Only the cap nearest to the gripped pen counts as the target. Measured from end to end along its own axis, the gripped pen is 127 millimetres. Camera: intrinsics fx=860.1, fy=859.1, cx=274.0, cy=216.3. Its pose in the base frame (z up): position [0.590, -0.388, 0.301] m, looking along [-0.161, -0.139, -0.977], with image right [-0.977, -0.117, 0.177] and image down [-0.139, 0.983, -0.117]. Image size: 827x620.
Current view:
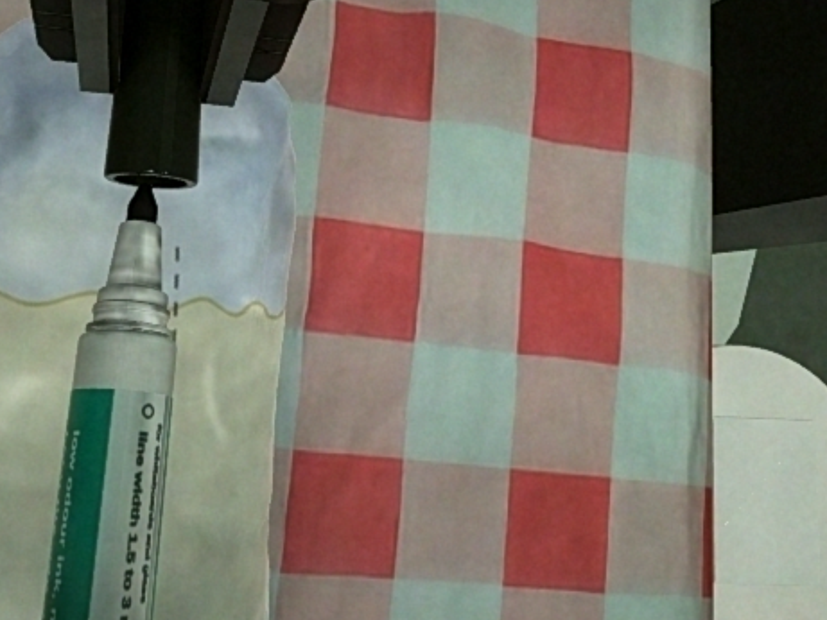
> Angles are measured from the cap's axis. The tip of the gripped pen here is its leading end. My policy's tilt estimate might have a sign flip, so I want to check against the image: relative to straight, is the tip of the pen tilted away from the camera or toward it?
The tip is tilted away from the camera.
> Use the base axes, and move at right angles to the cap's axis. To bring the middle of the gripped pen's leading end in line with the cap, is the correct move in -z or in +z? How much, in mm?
-z, 4 mm
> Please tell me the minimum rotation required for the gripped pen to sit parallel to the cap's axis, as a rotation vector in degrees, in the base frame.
[-11, -1, 2]
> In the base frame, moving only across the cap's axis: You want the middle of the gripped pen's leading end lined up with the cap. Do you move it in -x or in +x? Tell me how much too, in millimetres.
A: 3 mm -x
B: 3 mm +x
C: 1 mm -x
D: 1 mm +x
C
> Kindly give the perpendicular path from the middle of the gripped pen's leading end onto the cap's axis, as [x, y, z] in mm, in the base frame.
[-1.0, -0.1, -3.5]
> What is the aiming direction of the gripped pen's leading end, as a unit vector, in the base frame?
[0.03, -0.98, -0.19]
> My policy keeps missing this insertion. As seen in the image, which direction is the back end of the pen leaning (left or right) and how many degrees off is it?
Left, 2 degrees
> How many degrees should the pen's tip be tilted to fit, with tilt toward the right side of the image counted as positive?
-2°
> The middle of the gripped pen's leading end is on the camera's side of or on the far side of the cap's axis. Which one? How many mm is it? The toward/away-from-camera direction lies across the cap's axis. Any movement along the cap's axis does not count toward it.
Camera's side, 4 mm
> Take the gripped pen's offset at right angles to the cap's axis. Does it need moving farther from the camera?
Yes.
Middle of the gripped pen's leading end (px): (145, 184)
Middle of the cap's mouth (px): (151, 181)
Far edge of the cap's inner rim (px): (150, 187)
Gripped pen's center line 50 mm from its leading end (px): (112, 492)
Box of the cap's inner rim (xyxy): [114, 174, 187, 187]
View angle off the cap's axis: 81°
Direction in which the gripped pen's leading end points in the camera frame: [0.05, -0.95, 0.32]
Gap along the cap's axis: 1 mm
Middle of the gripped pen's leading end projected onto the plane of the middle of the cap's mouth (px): (146, 177)
